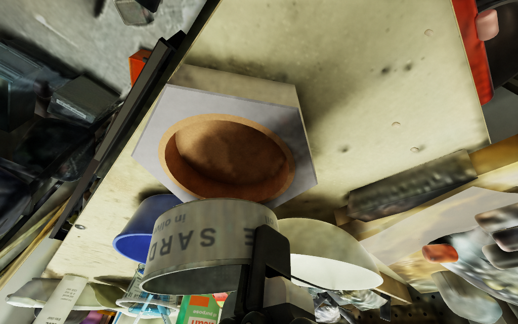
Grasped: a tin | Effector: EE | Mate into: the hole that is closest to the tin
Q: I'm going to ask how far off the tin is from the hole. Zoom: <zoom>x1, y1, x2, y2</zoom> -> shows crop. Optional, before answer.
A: <zoom>60, 30, 350, 320</zoom>
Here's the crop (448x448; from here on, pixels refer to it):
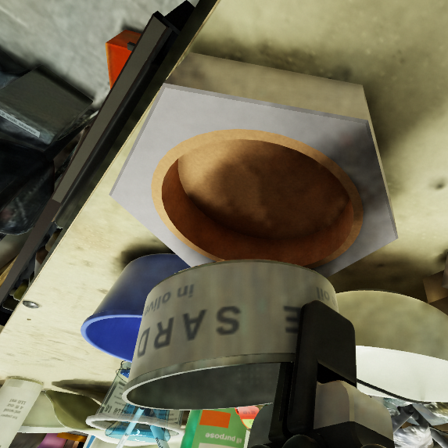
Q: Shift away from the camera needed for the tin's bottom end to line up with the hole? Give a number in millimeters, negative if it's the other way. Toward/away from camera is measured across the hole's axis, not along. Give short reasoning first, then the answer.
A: Leading end at (246, 302), hole at (258, 218)
Gap along the axis ≈ 25.7 mm
Pushed straight in, it lands at (255, 255)
Its miss has a component of 36.9 px farther from the camera
Scale that way ≈ 1.25 px/mm
Offset = 36.9 / 1.25 = 29.5 mm
Final answer: -29.5
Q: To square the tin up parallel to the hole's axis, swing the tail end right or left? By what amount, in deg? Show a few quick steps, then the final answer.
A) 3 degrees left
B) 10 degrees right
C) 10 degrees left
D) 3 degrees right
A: Leading end at (246, 302)
30 mm back along its center line: (244, 376)
If it were straight, that would be at (231, 375)
The difference has a component of 13.7 px right
At about 2.58 px/mm, that's 13.7 / 2.58 = 5.3 mm
Its tail end leans asin(5.3 / 30) = 10° that way, so its leading end points left
Final answer: C
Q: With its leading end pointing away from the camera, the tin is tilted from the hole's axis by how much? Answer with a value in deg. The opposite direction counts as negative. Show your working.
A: If it were straight, the tin would be seen about 65° from end-on
It's seen about 68° from end-on
Its tail end leans 68 - 65 = 3° farther from the camera, so its leading end points closer to the camera
Final answer: -3
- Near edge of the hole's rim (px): (274, 142)
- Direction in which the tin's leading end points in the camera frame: [-0.11, -0.77, 0.63]
